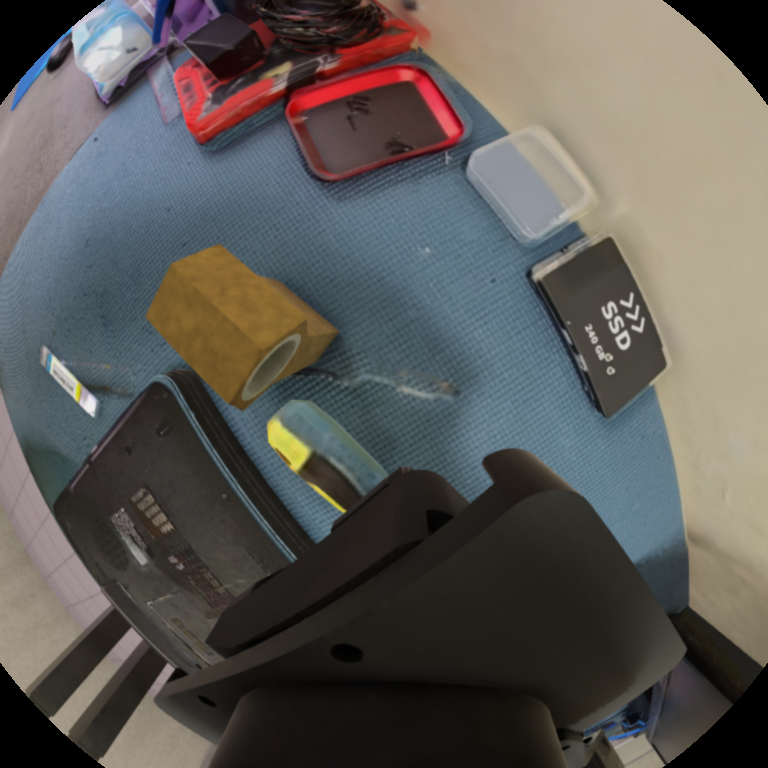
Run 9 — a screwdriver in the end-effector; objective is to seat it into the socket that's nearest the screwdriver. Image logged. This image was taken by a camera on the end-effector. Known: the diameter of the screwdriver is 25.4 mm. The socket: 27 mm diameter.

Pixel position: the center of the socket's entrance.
(272, 367)
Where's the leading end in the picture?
(278, 410)
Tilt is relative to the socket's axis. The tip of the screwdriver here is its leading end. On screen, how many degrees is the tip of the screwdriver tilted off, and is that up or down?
4°, up
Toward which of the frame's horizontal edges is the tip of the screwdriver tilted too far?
Toward the top edge
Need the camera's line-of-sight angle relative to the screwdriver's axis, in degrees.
83 degrees
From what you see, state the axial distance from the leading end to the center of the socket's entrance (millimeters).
11.7 mm
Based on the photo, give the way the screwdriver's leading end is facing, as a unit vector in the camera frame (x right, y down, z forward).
[-0.72, -0.69, -0.04]
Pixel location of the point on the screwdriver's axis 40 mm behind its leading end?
(354, 483)
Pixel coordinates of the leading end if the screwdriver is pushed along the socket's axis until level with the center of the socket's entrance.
(255, 390)
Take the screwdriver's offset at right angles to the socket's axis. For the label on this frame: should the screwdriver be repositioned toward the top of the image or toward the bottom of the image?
Top
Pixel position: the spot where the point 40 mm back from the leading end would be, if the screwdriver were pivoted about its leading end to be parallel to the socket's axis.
(359, 478)
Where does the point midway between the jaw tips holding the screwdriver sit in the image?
(401, 511)
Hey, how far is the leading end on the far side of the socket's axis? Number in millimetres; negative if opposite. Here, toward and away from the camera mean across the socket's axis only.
4.1
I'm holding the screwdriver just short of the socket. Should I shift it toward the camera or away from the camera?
I should shift it toward the camera.
